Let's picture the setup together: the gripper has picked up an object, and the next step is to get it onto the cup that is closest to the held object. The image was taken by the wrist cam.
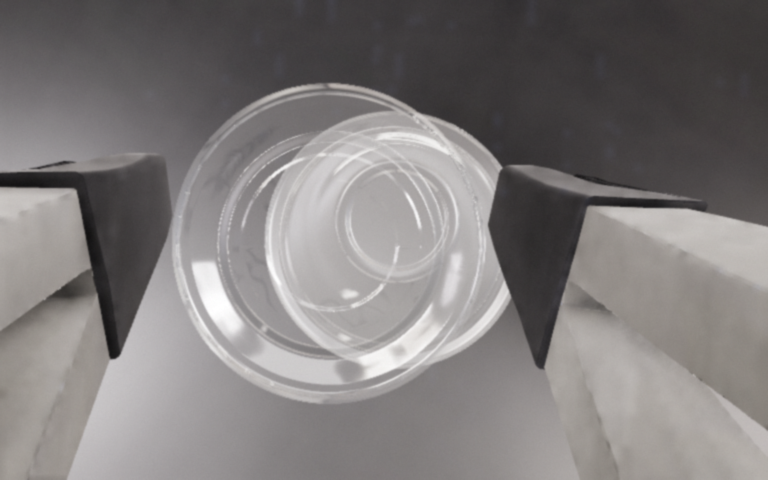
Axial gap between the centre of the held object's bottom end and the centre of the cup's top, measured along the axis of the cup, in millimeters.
Can't tell exactly from nearly end-on: roughly 10 to 23 mm. A side view would help.
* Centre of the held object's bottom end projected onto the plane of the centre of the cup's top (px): (338, 233)
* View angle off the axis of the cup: 8.3°
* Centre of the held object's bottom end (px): (331, 243)

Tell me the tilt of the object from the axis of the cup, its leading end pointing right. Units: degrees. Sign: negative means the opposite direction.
-6.5

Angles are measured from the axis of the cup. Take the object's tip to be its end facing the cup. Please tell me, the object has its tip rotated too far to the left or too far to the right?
Too far to the left.
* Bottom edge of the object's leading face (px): (333, 403)
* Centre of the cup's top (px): (393, 243)

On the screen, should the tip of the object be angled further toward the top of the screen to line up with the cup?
Yes

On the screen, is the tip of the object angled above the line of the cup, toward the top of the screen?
No
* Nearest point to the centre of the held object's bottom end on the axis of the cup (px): (392, 255)
